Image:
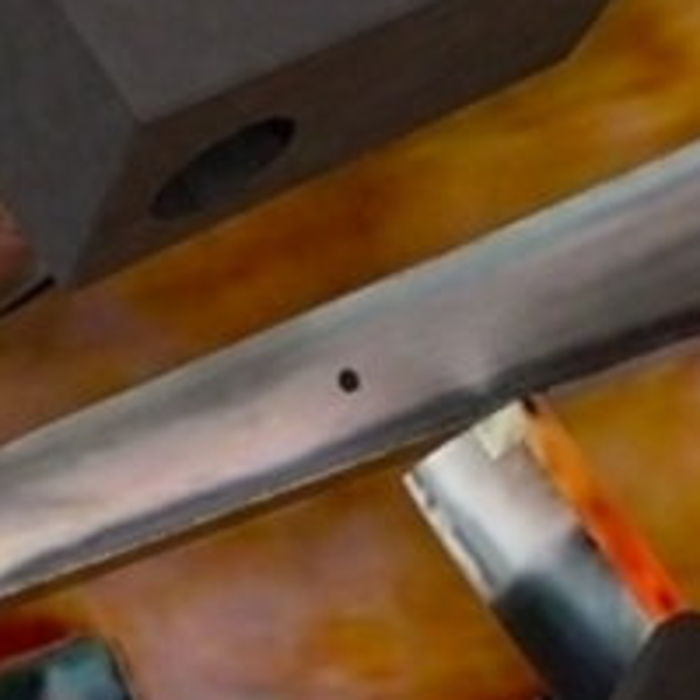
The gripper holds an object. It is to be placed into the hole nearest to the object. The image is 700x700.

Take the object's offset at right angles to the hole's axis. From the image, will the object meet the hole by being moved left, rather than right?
Yes
